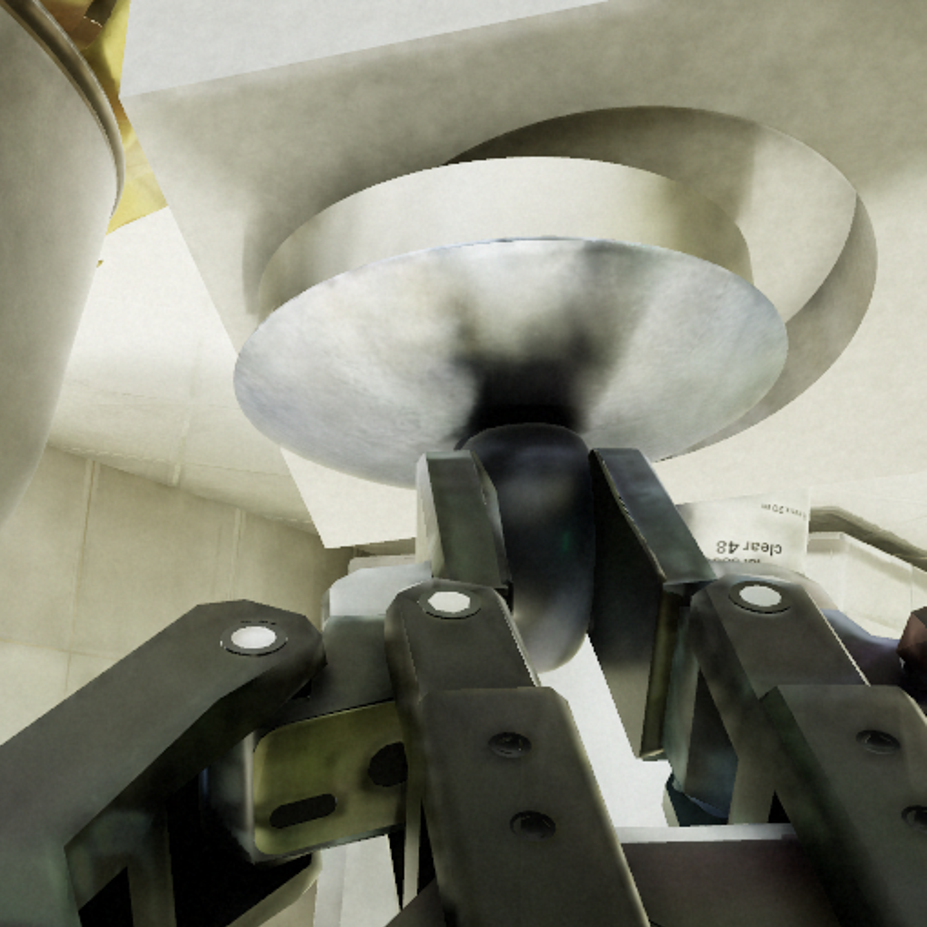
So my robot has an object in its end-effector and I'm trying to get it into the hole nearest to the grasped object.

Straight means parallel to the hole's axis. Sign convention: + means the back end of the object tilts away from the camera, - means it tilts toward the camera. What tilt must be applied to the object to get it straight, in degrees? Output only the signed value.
-13
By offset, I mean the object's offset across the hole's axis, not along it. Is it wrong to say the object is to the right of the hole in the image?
Yes
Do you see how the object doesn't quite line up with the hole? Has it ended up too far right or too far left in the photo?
It's ended up too far left.
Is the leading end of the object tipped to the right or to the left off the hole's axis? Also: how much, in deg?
2° right
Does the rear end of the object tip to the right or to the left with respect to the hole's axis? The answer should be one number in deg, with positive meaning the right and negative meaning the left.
-2
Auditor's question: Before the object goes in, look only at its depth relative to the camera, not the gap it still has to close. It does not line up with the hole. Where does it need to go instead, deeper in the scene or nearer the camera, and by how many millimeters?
Deeper in the scene, 15 mm
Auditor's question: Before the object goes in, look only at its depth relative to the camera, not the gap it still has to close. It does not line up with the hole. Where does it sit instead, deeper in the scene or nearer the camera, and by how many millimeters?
Nearer the camera, 15 mm
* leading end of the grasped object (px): [499, 302]
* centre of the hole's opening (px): [599, 320]
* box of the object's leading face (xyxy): [257, 157, 750, 405]
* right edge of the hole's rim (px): [875, 283]
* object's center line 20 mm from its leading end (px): [507, 434]
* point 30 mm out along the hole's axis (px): [620, 484]
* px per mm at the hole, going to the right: 6.8
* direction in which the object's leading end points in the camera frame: [-0.02, -0.95, 0.30]
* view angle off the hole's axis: 49°
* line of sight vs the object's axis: 61°
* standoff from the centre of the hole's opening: 8 mm
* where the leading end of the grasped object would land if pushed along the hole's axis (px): [496, 261]
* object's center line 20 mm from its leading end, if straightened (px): [509, 416]
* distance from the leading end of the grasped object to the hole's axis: 21 mm
